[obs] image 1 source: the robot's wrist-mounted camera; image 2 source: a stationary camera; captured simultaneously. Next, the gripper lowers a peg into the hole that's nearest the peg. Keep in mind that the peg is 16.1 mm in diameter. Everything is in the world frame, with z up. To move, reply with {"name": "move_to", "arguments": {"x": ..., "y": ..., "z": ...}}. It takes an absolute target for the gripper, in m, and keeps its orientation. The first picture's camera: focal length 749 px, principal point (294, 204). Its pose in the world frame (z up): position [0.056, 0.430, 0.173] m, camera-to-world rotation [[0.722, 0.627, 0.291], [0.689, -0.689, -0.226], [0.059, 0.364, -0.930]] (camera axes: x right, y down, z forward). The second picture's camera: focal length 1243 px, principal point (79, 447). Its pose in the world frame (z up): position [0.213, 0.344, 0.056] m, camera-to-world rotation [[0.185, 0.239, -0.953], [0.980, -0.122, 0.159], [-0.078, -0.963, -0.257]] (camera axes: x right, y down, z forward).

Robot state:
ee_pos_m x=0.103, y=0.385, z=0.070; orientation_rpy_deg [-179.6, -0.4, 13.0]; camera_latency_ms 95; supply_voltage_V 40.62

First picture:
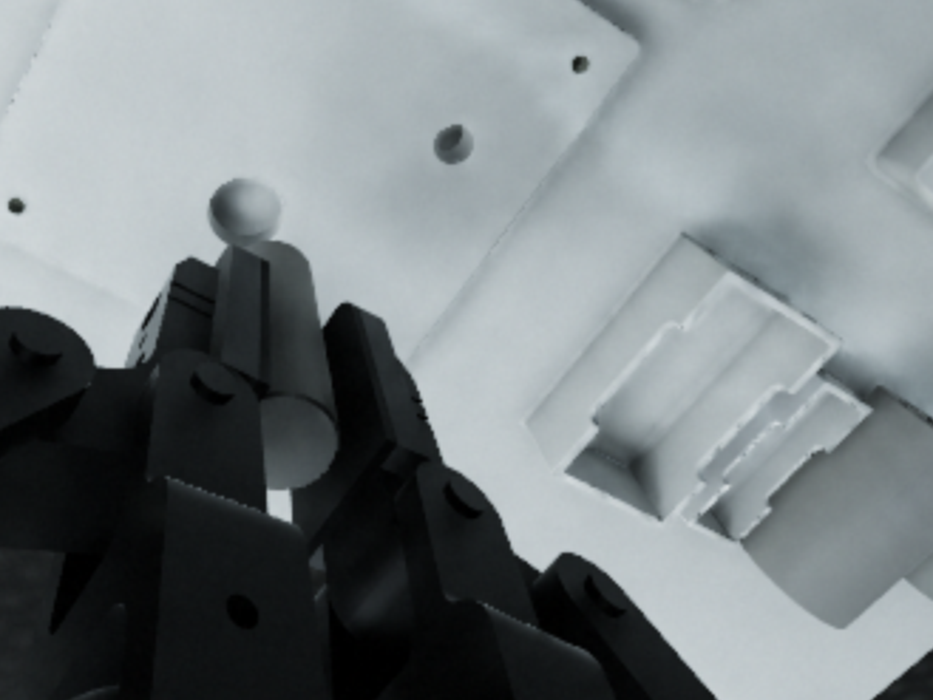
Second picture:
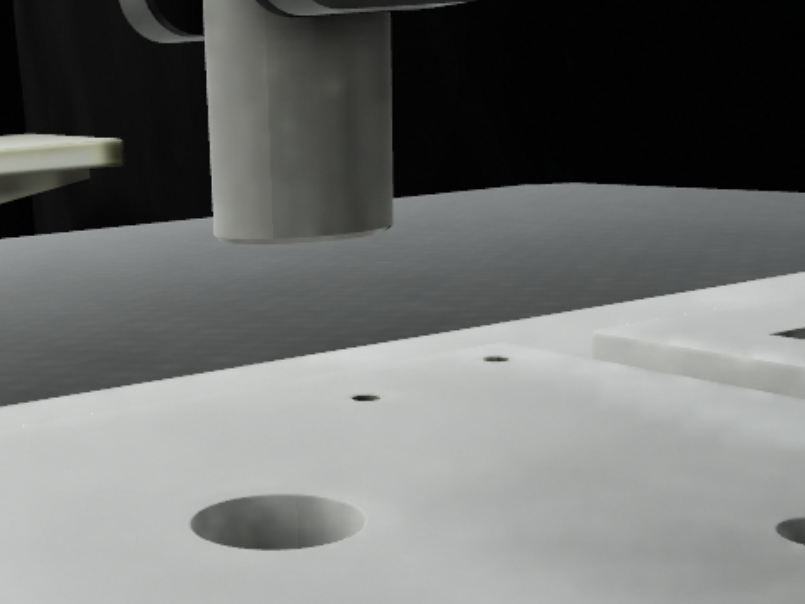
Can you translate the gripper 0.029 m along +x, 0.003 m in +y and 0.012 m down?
{"name": "move_to", "arguments": {"x": 0.132, "y": 0.388, "z": 0.058}}
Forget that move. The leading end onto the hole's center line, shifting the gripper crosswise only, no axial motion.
{"name": "move_to", "arguments": {"x": 0.098, "y": 0.383, "z": 0.070}}
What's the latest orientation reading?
[-179.6, -0.4, 13.0]
